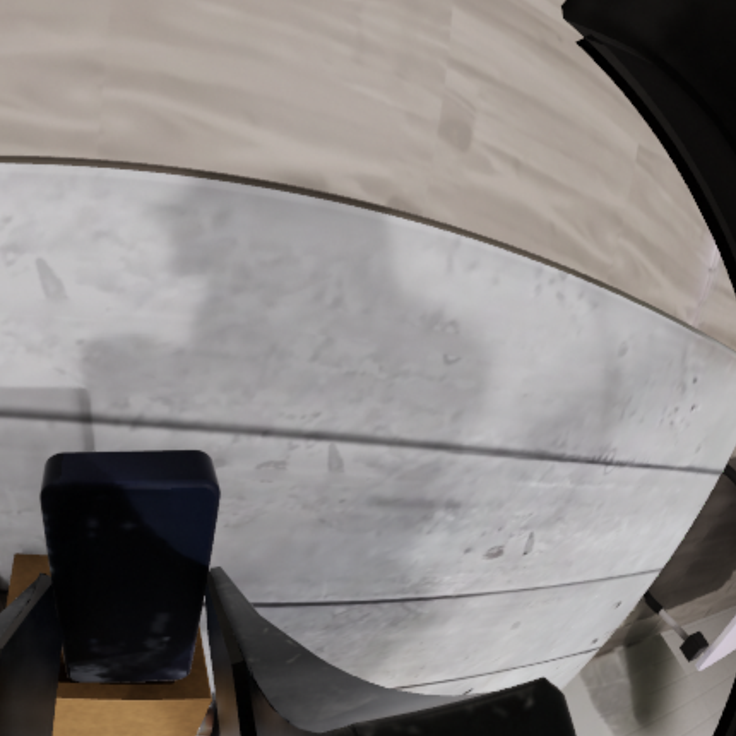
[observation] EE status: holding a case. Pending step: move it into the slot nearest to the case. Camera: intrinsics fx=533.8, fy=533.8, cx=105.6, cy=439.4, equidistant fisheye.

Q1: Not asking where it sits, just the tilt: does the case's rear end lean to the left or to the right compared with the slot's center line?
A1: left
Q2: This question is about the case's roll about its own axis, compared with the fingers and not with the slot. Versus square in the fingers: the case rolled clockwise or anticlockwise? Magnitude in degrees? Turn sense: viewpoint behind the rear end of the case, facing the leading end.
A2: anticlockwise, 2°
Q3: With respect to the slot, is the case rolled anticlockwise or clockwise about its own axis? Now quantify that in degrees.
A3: clockwise, 1°
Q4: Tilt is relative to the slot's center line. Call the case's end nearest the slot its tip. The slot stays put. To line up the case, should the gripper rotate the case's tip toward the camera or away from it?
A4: Rotate the tip 4° toward the camera.
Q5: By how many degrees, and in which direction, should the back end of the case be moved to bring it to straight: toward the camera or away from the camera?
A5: 4°, away from the camera
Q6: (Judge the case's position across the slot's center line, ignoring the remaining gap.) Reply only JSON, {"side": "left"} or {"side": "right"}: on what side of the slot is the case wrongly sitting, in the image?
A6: {"side": "right"}
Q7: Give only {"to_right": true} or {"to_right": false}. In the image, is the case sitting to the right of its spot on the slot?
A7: {"to_right": true}
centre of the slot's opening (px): [114, 667]
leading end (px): [128, 667]
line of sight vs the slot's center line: 34°
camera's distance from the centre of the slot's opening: 19.0 cm
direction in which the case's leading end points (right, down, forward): [0.02, 0.82, 0.58]
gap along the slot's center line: 4.6 mm
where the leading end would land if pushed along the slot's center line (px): [126, 674]
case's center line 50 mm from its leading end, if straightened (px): [146, 566]
